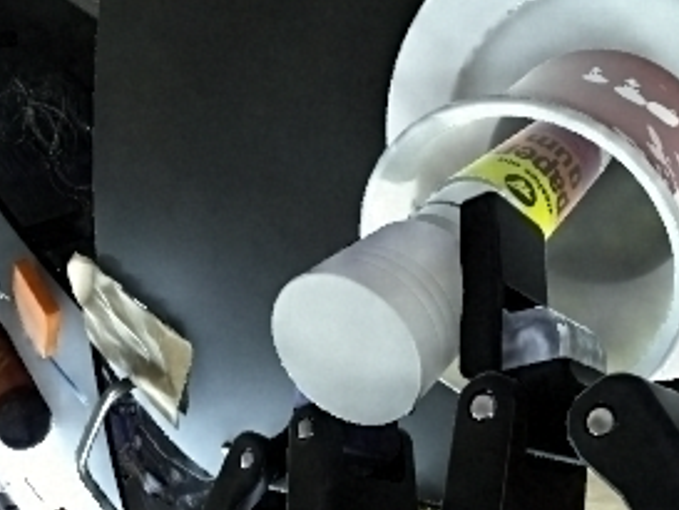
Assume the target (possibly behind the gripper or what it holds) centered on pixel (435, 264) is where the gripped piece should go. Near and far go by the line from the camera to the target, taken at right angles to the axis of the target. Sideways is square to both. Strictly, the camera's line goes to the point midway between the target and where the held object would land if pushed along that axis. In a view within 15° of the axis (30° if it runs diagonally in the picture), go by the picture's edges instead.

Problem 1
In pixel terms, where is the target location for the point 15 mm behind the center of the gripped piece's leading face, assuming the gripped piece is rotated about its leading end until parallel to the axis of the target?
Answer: (379, 321)
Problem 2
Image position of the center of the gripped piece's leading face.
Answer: (419, 287)
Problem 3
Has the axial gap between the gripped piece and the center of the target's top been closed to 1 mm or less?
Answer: No
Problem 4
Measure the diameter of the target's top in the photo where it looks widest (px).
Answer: 107
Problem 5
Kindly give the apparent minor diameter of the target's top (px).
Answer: 83
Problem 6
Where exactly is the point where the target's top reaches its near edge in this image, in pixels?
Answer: (469, 235)
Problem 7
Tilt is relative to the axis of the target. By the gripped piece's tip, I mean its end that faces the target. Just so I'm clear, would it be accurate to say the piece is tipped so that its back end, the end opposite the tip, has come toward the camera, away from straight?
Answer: Yes
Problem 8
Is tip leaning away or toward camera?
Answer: away
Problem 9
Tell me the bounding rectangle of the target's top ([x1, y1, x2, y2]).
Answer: [390, 214, 485, 311]
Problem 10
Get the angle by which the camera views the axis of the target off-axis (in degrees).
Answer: 40
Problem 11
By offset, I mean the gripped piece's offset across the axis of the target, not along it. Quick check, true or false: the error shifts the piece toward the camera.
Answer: True
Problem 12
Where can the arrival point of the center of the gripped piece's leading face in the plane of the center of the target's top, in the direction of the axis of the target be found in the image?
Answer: (447, 264)
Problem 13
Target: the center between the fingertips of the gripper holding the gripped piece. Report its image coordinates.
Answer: (434, 239)
